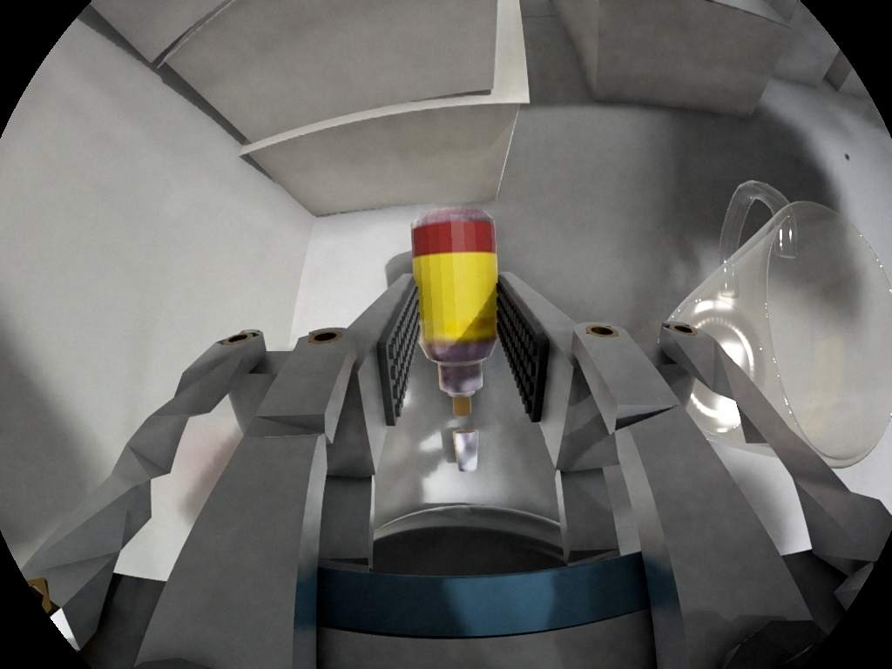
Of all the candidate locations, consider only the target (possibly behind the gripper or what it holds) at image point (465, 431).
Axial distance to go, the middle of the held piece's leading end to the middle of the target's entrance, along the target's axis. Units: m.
0.0076 m

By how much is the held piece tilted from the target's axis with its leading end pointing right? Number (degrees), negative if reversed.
-0.7

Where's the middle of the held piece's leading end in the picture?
[462, 412]

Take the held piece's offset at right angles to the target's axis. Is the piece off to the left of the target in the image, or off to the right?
It's off to the left.

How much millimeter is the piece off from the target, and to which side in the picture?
0.9 mm to the left

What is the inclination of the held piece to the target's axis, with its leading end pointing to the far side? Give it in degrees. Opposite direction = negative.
16.0

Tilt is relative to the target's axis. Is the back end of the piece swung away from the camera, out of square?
No

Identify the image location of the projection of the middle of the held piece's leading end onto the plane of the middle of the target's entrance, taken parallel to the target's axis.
[463, 430]

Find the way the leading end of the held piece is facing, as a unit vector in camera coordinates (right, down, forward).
[0.05, 0.99, 0.15]

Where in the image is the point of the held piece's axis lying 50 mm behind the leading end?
[456, 291]

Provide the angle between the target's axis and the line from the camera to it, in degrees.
80.8°

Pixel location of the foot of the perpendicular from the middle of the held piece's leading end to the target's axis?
[464, 413]

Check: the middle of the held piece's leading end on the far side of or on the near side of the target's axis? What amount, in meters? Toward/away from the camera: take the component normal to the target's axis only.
Can't tell exactly from this view: somewhere between 0.0030 m to the near side and 0.0080 m to the far side. I'd look again from closer, or from another side.
